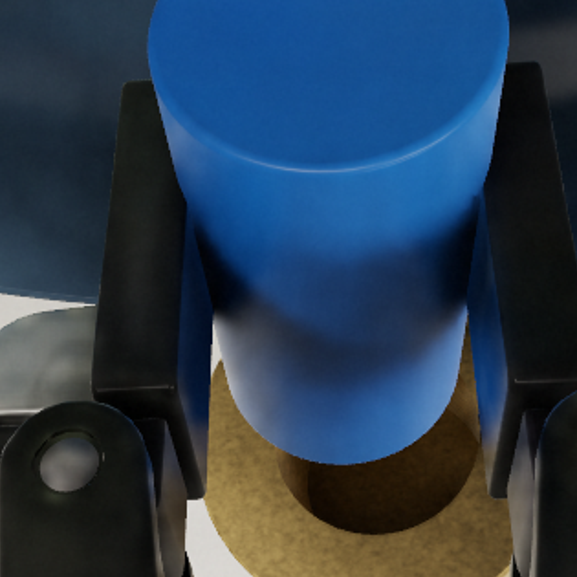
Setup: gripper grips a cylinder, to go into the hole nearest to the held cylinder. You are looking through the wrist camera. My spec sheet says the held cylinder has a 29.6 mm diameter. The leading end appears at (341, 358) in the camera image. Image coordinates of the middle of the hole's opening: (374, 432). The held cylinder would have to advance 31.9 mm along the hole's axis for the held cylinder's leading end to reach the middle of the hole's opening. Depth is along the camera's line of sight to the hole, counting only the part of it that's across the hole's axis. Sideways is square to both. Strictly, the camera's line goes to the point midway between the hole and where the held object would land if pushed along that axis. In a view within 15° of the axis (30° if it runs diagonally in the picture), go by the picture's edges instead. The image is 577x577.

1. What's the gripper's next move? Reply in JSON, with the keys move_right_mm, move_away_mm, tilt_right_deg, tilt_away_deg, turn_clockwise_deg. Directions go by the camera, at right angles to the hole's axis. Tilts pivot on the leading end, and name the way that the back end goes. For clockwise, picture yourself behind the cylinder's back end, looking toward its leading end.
{"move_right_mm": 0.0, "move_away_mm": -0.5, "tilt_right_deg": -9, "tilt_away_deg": -3, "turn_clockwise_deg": 0}
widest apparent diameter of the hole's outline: 206 px
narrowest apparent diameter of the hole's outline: 195 px
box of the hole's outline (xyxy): [274, 336, 479, 534]
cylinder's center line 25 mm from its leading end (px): (336, 254)
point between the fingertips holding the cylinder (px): (331, 140)
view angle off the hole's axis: 18.1°
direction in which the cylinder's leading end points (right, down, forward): [0.09, 0.46, 0.88]
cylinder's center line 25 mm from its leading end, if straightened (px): (305, 278)
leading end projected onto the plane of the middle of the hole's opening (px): (373, 430)
